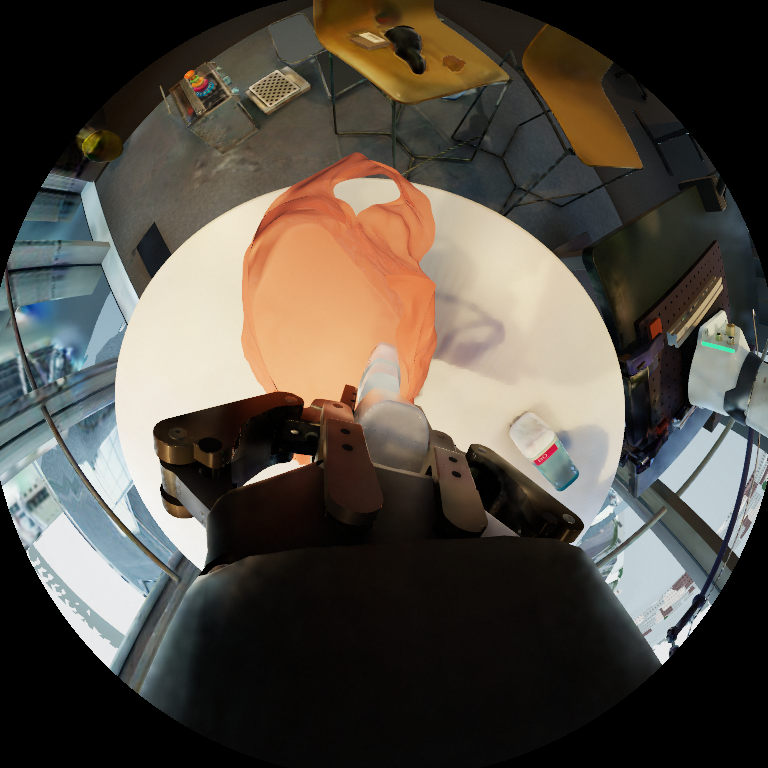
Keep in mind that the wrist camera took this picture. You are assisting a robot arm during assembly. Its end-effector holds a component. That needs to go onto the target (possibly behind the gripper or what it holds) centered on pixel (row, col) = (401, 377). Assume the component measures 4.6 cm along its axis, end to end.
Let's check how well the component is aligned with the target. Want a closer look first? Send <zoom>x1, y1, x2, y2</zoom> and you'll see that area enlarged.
<zoom>270, 320, 520, 570</zoom>
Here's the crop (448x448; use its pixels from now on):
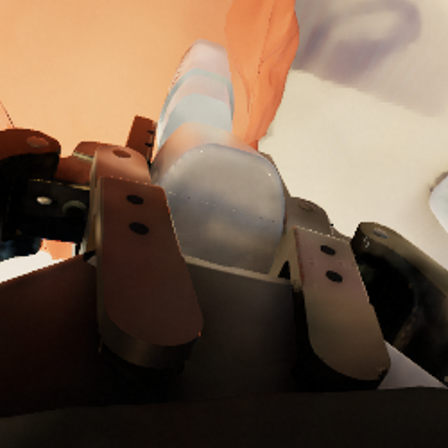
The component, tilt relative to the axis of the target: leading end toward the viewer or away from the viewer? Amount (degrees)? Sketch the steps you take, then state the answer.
If it were straight, the component would be seen about 29° from end-on
It's seen about 15° from end-on
Its back end leans 29 - 15 = 14° toward the viewer, so its leading end points away from the viewer
So: Away, 14°
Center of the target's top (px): (193, 146)
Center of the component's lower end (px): (191, 199)
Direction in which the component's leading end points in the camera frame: [-0.10, -0.08, 0.99]
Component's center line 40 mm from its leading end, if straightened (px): (185, 285)
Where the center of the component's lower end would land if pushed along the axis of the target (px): (195, 146)
